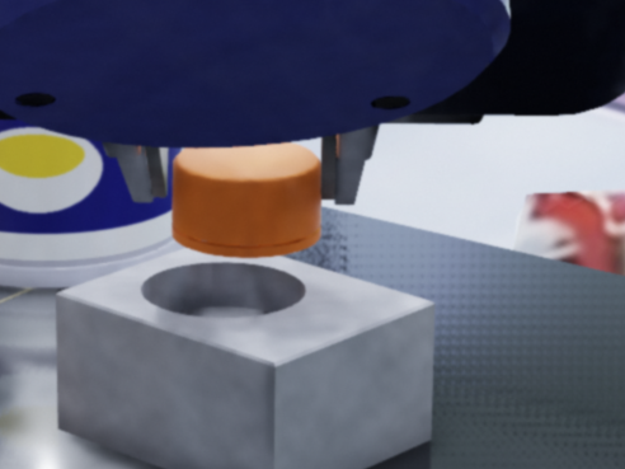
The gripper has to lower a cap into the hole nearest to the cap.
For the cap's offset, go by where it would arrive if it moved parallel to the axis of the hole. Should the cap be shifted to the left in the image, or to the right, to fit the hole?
It should be shifted to the left.
